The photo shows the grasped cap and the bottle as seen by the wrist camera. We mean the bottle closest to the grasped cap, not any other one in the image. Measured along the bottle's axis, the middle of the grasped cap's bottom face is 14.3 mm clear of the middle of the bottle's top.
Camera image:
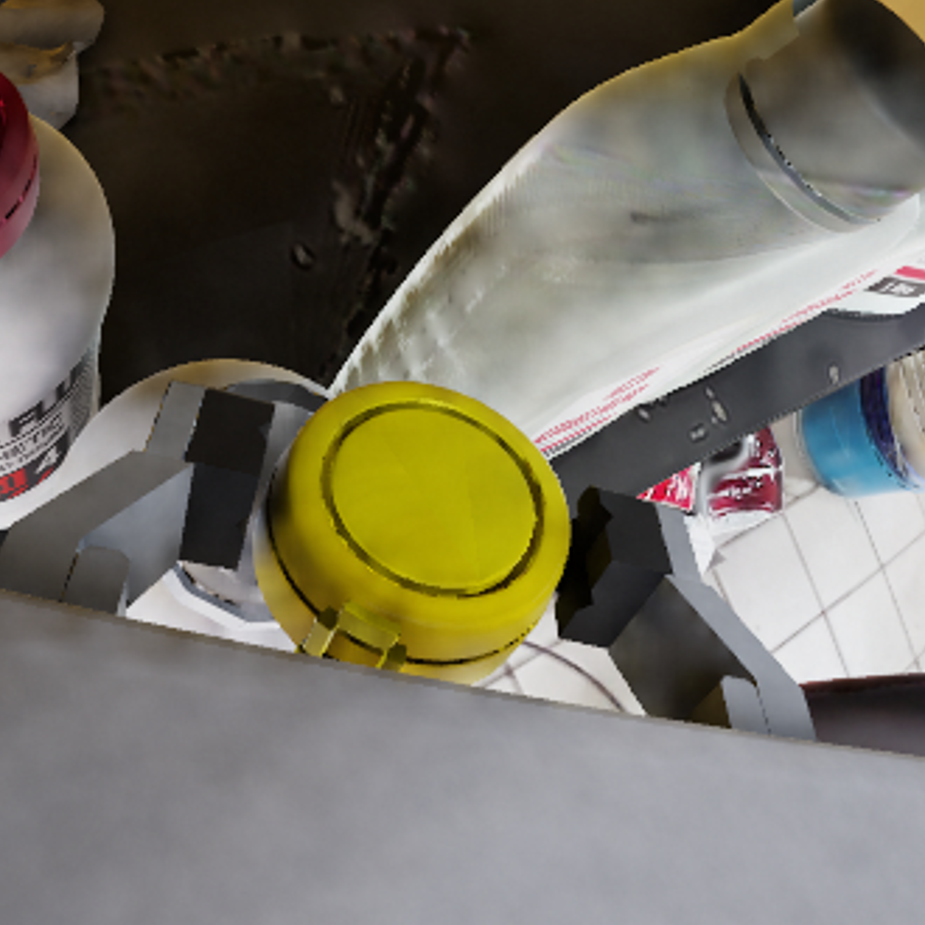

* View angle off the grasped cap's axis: 34°
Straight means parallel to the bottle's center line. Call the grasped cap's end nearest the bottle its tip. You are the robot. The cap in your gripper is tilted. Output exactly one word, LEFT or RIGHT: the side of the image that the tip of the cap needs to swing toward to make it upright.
LEFT
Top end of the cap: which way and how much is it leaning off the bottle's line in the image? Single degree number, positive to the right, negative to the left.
-3°
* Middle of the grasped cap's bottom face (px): x=395, y=565
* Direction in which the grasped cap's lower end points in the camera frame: [-0.36, 0.48, 0.80]
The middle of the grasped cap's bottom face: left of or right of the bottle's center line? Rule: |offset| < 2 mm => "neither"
Right
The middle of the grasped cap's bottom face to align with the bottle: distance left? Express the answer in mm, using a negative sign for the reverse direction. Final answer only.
15.7
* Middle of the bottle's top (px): x=275, y=492
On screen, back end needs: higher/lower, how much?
Lower, 20°
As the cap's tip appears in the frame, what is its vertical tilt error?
Tip tilted down
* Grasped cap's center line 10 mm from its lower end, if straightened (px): x=420, y=553
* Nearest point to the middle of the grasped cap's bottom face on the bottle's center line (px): x=296, y=469
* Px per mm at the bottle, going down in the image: 6.0
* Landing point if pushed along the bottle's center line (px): x=365, y=579
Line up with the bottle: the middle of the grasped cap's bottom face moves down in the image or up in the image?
Up
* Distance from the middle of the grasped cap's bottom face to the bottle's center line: 20.4 mm
